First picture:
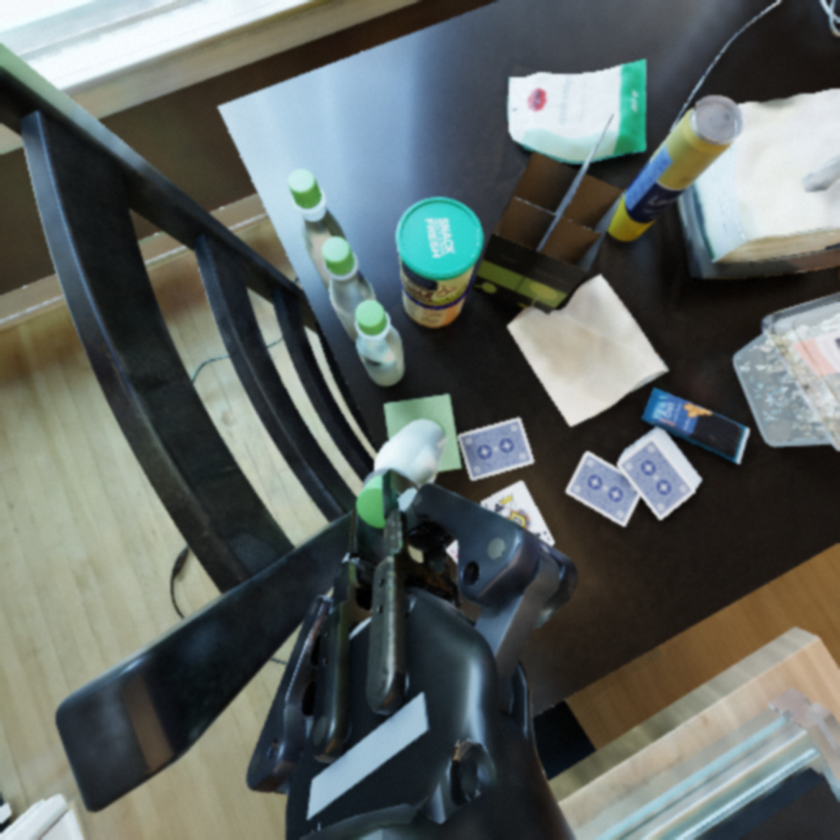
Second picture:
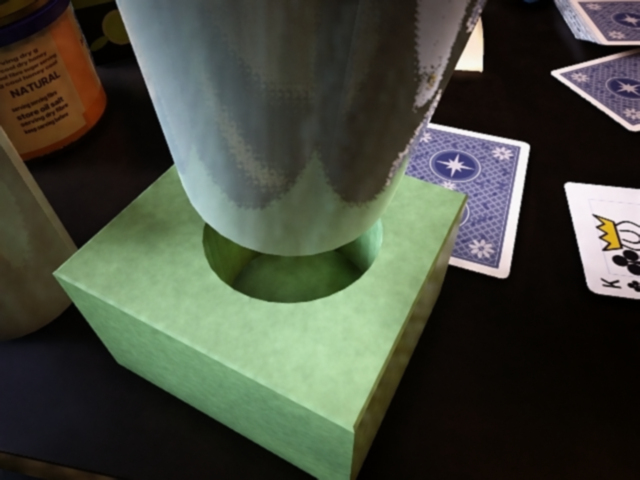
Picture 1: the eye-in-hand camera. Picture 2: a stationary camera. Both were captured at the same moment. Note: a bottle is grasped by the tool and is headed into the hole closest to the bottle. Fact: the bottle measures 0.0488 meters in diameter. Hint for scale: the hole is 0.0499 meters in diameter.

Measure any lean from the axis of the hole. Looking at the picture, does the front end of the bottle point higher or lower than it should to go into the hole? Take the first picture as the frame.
higher

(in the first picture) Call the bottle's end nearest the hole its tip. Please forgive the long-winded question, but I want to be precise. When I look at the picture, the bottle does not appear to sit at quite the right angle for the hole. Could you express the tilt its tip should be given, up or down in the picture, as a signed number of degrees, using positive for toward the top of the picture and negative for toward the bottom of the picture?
-15.6°

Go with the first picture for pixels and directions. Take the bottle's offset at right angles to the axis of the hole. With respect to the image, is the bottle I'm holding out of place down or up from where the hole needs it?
down

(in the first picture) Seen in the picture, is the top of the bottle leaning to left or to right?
left

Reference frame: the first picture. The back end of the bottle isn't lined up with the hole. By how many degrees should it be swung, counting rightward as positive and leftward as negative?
+10.7°
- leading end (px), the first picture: [423, 442]
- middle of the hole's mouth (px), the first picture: [425, 438]
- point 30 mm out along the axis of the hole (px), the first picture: [427, 437]
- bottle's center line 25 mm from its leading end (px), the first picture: [419, 447]
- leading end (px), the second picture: [291, 153]
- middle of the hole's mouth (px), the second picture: [292, 227]
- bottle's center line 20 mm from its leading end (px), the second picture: [294, 93]
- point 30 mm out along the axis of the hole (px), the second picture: [284, 141]
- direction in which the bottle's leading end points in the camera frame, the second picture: [-0.08, 0.39, 0.92]
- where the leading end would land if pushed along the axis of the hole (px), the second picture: [298, 244]
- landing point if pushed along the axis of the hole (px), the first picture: [422, 443]
